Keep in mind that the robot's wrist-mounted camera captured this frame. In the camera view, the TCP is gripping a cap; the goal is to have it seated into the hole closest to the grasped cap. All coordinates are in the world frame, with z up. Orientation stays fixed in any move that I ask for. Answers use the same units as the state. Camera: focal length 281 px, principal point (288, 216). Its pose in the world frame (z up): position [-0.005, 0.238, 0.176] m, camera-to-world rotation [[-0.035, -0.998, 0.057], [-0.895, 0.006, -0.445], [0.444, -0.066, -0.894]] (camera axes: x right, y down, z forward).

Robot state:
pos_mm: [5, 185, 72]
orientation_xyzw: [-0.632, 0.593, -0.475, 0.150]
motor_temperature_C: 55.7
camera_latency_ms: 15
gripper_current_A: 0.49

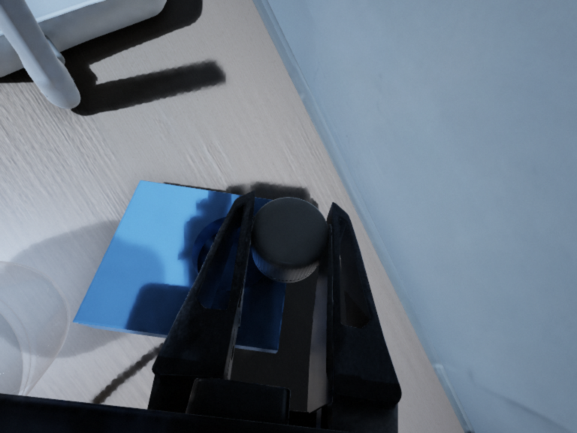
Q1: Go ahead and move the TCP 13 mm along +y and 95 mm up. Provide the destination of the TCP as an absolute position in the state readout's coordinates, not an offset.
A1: [5, 198, 167]
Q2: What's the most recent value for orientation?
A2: [-0.632, 0.593, -0.475, 0.150]
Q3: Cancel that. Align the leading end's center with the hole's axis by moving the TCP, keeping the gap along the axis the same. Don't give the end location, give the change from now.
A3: [1, 21, -8]
